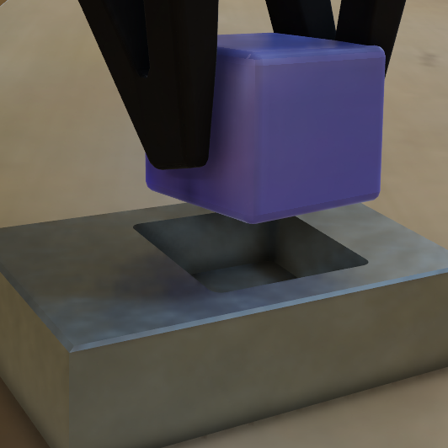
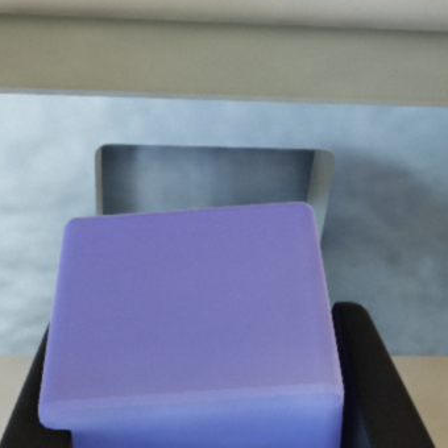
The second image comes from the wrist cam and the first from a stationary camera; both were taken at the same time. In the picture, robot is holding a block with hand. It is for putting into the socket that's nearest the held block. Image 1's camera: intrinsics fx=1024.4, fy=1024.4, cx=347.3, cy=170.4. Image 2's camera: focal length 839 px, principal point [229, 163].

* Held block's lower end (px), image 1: [262, 195]
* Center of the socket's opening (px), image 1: [248, 243]
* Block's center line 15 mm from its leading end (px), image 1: [263, 108]
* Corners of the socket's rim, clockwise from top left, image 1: [129, 225], [275, 203], [373, 263], [214, 294]
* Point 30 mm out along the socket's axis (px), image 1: [259, 72]
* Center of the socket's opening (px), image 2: [209, 242]
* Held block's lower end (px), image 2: [197, 286]
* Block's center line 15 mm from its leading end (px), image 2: [200, 391]
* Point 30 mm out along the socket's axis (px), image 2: [221, 434]
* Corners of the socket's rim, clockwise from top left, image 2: [94, 143], [337, 149], [304, 324], [98, 323]
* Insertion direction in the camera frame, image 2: [-0.06, -0.60, 0.80]
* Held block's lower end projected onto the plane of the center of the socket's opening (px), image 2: [195, 240]
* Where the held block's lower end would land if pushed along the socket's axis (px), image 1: [259, 243]
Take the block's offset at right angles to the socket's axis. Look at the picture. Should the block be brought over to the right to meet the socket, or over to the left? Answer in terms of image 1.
left
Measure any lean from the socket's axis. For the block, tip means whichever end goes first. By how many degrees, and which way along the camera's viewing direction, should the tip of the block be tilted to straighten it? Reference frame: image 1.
5° away from the camera
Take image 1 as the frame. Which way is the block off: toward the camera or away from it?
Away from the camera, 1 mm.
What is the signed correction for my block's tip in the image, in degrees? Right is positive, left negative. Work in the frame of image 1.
-3°
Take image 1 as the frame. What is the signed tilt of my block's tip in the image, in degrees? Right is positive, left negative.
3°
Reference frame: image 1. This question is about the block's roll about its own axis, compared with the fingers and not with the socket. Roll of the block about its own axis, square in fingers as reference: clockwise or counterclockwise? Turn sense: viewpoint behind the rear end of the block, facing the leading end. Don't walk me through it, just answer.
Counterclockwise
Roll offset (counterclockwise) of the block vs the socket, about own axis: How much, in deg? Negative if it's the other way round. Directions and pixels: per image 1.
8
